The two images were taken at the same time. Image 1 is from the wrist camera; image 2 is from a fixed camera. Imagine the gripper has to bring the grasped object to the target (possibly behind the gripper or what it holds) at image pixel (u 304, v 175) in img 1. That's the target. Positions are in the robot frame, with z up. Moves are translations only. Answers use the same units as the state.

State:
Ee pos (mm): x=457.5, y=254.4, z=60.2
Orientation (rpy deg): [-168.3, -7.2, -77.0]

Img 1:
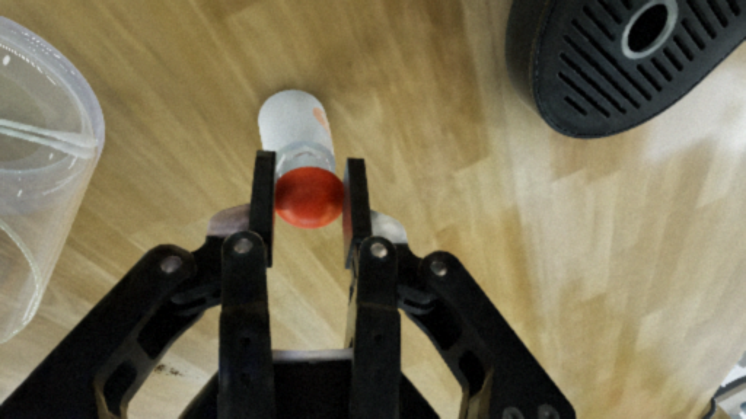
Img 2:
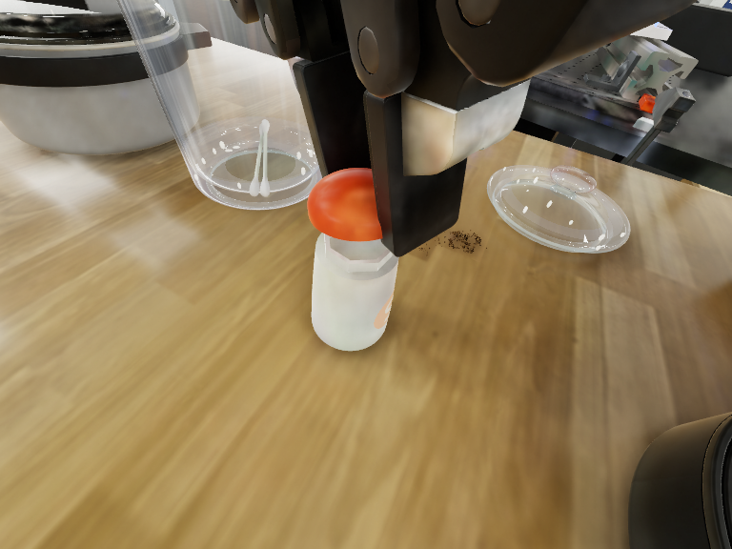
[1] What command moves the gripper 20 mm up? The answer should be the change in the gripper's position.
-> x=0.0, y=0.0, z=20.0
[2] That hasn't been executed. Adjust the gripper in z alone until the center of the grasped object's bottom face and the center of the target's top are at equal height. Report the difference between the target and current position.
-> x=0.0, y=0.0, z=-11.9
